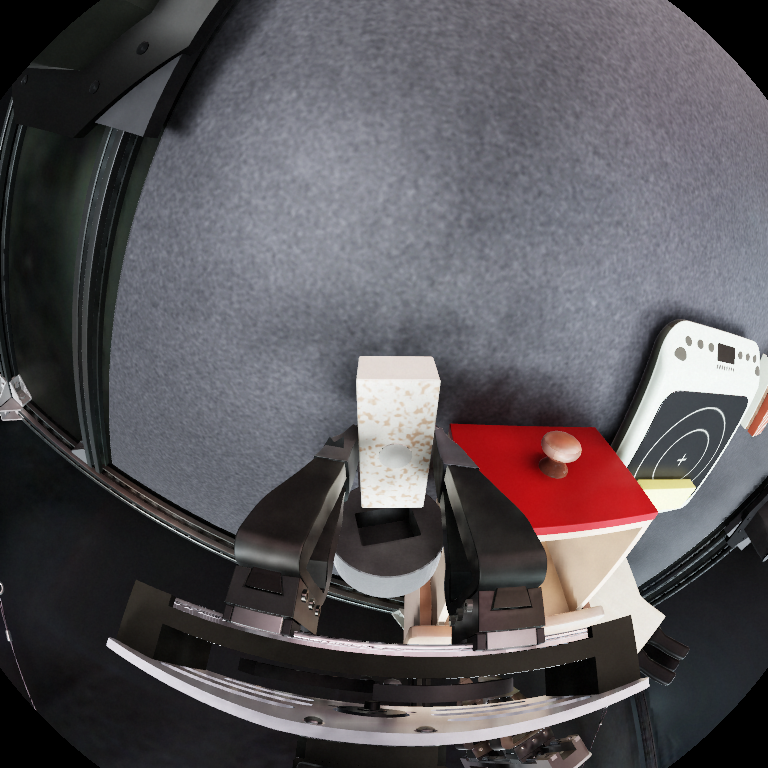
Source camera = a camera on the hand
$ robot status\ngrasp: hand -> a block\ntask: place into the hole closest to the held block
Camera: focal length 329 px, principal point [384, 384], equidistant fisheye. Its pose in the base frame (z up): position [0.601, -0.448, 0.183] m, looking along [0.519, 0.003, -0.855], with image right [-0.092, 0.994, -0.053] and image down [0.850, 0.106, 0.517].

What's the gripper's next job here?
Turn the block 12° counterclockwise, as seen from its back end. Shift the block 1.7 mm left and 2.8 mm closer to the camera. Then guide it straight in.
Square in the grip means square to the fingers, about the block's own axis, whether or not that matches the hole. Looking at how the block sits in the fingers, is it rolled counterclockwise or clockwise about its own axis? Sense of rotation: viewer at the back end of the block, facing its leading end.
counterclockwise
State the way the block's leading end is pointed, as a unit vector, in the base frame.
[1.00, 0.08, 0.01]
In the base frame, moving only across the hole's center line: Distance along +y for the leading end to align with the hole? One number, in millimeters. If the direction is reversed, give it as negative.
-1.7
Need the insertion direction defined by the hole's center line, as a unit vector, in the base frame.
[1.00, 0.07, 0.00]
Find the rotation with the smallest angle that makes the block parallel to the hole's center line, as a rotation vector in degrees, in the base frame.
[0, 0, 0]
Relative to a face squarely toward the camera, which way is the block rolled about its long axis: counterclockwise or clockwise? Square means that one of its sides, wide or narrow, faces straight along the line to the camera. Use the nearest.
counterclockwise
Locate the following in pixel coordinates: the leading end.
[392, 493]
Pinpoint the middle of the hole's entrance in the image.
[387, 524]
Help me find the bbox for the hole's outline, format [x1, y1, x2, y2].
[354, 504, 421, 546]
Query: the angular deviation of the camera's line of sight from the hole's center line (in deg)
34
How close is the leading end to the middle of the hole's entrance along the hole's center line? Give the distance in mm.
24.8 mm
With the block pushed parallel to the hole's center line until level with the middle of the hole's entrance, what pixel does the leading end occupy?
[390, 520]
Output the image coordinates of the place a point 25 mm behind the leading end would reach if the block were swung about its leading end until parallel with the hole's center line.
[393, 459]
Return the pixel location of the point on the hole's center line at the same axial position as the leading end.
[388, 497]
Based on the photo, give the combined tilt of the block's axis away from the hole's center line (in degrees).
0
